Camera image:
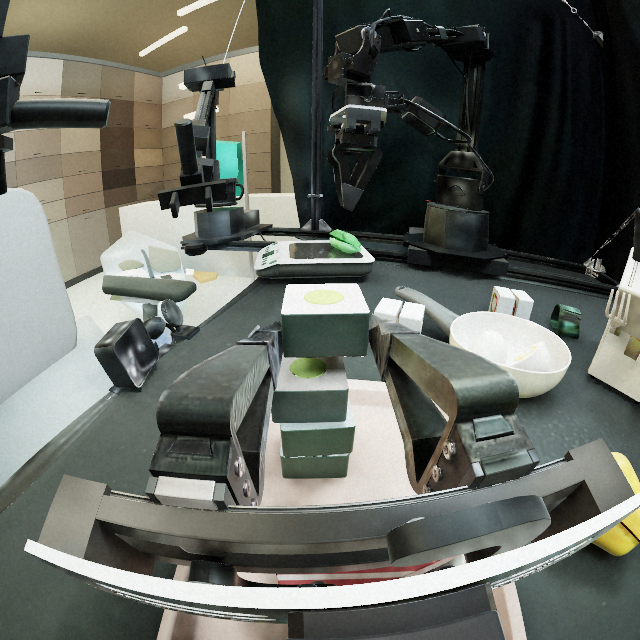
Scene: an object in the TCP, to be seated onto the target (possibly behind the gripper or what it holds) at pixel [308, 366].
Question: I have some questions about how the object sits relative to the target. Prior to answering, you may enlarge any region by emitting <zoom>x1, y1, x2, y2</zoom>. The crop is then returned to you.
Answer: <zoom>230, 230, 430, 430</zoom>
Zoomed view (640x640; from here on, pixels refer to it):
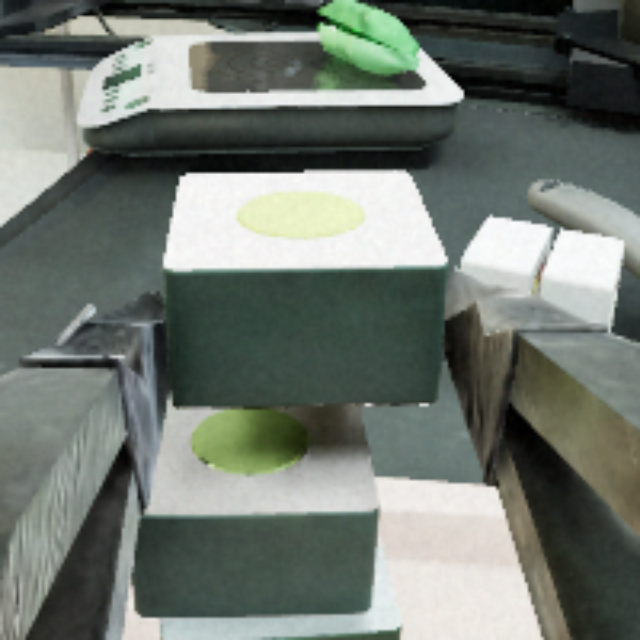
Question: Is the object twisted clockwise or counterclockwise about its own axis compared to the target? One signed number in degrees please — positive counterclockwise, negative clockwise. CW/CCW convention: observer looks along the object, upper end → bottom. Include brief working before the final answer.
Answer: Across its bottom, its midline runs from (178, 346) to (420, 342)
Matched to the target, that would run from (178, 347) to (420, 341)
So it's rolled about 1° clockwise
Answer: -1
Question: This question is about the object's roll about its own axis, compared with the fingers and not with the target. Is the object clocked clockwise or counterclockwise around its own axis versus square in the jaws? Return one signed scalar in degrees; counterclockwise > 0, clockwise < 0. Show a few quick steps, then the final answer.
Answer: Across its bottom, its midline runs from (178, 346) to (420, 342)
Square in the fingers, that would run from (178, 347) to (420, 341)
So it's rolled about 1° clockwise
Answer: -1
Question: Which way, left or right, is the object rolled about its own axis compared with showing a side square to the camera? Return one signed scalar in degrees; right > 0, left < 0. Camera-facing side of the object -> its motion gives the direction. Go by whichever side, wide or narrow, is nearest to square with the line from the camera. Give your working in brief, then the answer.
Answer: Across its bottom, its midline runs from (178, 346) to (420, 342)
Square to the camera, that would run from (179, 344) to (421, 345)
So it's rolled about 3° right
Answer: +3
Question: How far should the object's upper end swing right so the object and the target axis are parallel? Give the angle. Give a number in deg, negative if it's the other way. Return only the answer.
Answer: +1
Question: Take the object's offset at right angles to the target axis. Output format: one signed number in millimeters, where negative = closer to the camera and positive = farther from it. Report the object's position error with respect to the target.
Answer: 3.5
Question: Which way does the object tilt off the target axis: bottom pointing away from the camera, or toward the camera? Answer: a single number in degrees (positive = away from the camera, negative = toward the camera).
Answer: -1
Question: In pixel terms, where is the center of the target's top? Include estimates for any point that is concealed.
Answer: (250, 437)
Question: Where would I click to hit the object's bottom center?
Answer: (300, 344)
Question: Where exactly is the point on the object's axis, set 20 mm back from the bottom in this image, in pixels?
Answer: (300, 221)
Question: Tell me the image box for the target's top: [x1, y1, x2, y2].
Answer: [120, 374, 383, 514]
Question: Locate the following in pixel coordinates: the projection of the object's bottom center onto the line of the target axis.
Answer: (249, 356)
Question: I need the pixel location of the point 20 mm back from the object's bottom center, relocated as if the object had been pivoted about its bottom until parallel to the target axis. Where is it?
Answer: (302, 222)
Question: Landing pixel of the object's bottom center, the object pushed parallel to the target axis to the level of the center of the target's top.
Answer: (298, 425)
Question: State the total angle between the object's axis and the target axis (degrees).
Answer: 1°
